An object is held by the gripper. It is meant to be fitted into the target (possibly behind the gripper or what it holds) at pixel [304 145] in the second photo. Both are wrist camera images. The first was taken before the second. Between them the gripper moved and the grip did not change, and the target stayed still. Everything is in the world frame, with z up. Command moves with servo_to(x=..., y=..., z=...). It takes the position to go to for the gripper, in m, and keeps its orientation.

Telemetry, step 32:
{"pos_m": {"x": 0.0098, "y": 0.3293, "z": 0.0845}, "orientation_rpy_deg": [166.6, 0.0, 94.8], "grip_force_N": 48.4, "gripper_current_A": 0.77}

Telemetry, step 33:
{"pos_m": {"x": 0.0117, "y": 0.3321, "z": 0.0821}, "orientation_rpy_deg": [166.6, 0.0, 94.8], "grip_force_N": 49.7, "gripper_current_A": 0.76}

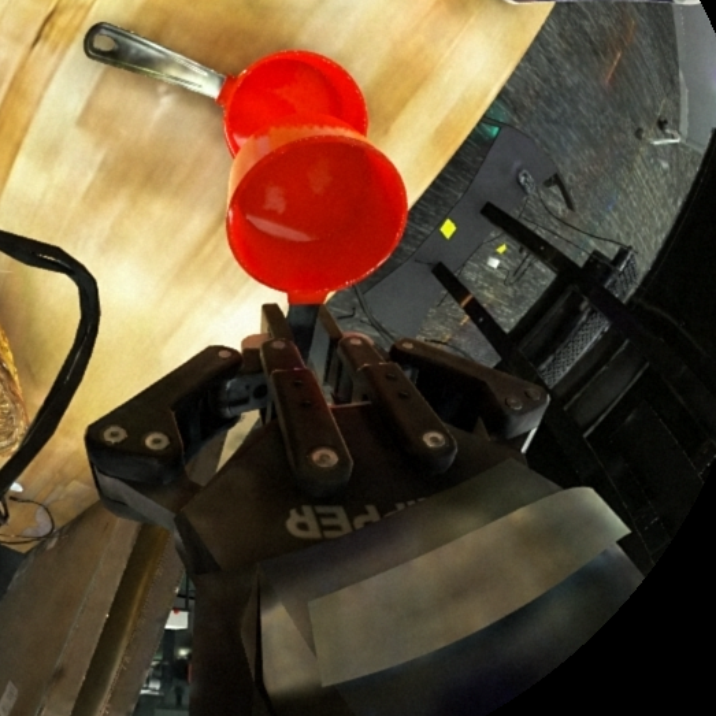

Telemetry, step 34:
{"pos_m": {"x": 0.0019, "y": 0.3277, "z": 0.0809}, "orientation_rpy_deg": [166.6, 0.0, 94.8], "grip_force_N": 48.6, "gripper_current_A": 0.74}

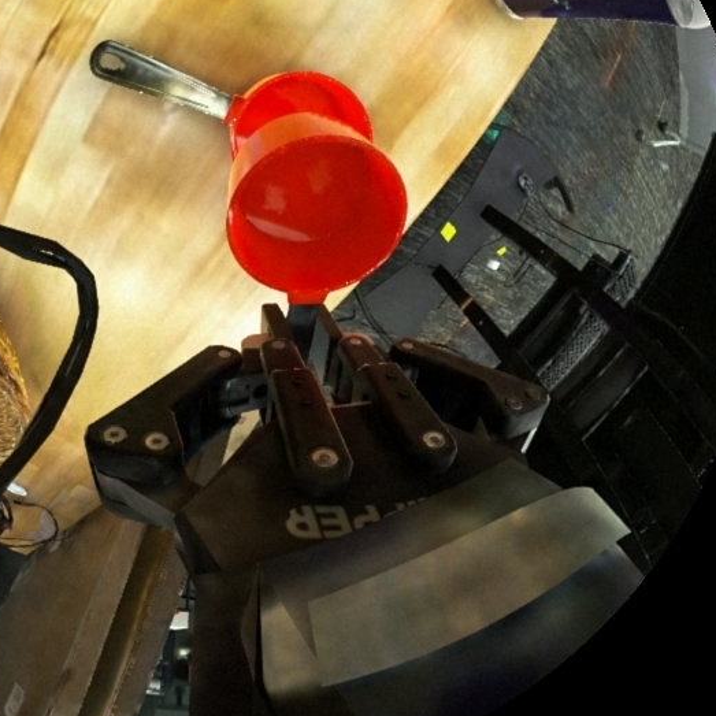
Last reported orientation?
[166.6, 0.0, 94.8]

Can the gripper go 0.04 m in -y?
servo_to(x=0.0019, y=0.2877, z=0.0809)

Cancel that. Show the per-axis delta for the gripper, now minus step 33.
{"x": -0.0098, "y": -0.0044, "z": -0.0012}
